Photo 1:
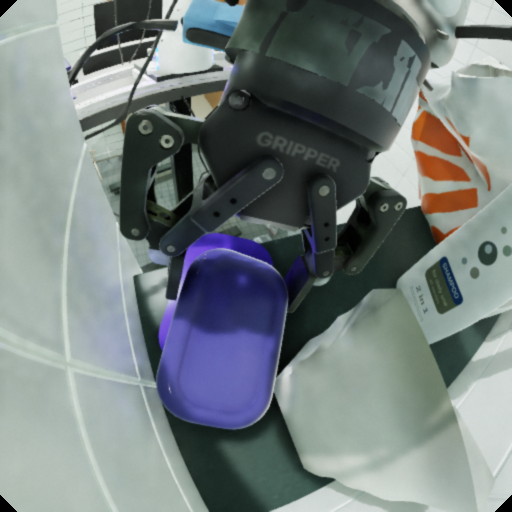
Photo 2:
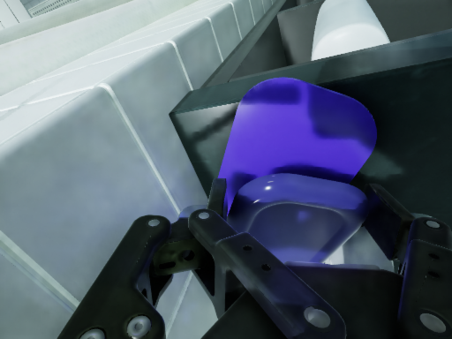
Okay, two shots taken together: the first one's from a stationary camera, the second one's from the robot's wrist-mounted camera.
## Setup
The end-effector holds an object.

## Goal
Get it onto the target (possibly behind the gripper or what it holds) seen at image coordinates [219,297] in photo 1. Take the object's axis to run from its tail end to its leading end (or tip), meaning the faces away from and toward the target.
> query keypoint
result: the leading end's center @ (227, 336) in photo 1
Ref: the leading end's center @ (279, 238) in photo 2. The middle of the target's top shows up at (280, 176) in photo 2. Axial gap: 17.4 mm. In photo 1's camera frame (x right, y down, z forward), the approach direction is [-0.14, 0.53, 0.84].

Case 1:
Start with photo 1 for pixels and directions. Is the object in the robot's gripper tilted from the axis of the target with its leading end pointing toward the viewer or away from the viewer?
away

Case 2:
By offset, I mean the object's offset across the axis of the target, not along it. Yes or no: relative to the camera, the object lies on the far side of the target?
No

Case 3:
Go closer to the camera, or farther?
Farther.

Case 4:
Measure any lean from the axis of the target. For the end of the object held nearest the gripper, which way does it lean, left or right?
right

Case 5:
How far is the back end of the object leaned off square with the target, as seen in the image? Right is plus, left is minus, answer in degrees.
13.1°
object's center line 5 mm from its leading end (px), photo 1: (230, 335)
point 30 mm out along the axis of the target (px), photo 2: (272, 215)
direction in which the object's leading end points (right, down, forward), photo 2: [0.05, -0.72, 0.69]
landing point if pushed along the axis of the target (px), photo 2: (282, 217)
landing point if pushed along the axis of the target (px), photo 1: (227, 342)
